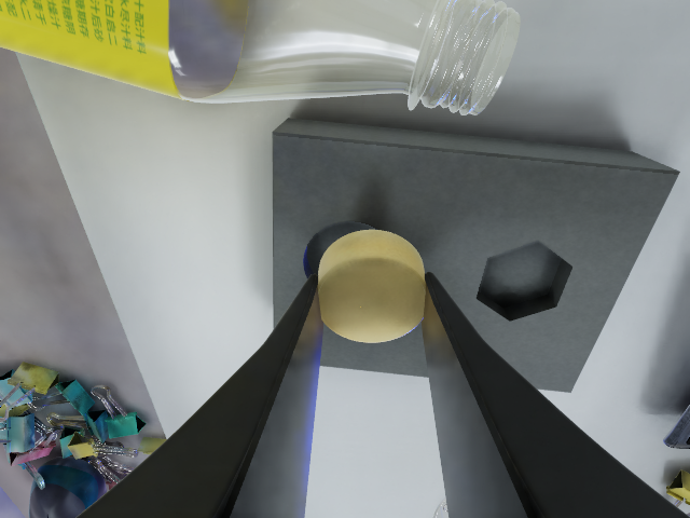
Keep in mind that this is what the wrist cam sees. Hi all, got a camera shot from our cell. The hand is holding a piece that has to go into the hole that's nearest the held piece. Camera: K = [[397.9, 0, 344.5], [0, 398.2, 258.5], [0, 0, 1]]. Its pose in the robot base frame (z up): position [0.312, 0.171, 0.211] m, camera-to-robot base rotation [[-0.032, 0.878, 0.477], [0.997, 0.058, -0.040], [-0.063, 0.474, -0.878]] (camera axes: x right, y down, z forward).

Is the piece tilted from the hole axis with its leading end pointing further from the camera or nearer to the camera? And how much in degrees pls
7 degrees nearer

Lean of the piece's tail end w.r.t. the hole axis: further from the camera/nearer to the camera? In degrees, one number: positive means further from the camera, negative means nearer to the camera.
+7

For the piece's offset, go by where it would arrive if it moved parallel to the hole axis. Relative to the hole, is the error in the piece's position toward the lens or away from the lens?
Toward the lens

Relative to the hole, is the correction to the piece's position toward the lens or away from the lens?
Away from the lens

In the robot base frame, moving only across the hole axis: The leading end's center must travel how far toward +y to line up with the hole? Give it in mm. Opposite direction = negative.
-6.9

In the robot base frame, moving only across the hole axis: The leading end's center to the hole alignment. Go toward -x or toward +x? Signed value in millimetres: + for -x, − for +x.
-6.8

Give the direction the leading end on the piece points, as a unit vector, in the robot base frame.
[-0.12, -0.02, -0.99]

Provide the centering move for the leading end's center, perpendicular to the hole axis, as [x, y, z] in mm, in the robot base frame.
[6.8, -6.9, 0.0]

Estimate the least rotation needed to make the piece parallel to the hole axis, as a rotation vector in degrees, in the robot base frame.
[1, -7, 0]

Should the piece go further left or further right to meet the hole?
left

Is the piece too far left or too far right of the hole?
right
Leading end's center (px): (370, 273)
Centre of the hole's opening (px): (350, 265)
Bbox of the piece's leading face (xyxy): [318, 229, 423, 312]
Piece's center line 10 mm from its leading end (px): (371, 295)
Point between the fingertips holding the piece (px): (367, 280)
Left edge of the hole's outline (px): (303, 262)
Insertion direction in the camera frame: [0.06, -0.47, 0.88]
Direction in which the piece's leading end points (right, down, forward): [0.04, -0.58, 0.82]
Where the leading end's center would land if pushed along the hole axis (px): (371, 249)
